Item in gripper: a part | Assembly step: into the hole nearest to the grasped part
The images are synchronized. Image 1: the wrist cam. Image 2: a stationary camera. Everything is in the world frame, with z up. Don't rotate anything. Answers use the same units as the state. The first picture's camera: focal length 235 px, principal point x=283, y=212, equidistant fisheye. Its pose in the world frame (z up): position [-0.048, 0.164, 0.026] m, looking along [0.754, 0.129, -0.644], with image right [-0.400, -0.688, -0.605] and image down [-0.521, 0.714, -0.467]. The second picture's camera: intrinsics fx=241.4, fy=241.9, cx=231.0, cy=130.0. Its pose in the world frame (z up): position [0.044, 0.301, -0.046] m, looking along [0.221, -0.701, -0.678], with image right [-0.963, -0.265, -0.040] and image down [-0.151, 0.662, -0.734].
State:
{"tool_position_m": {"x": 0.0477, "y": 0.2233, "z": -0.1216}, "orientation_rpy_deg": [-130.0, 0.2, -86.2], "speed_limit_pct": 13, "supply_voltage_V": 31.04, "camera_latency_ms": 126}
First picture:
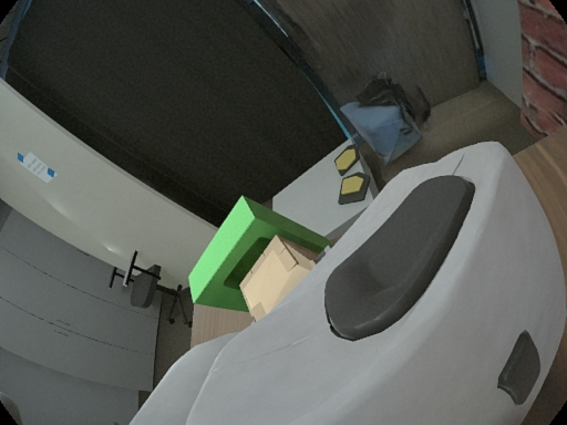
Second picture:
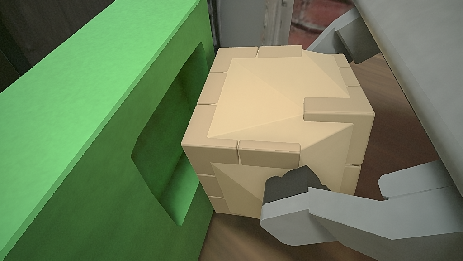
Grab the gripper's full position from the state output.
{"x": 0.0477, "y": 0.2233, "z": -0.1216}
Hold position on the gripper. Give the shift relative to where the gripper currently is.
{"x": 0.0000, "y": 0.0000, "z": 0.0000}
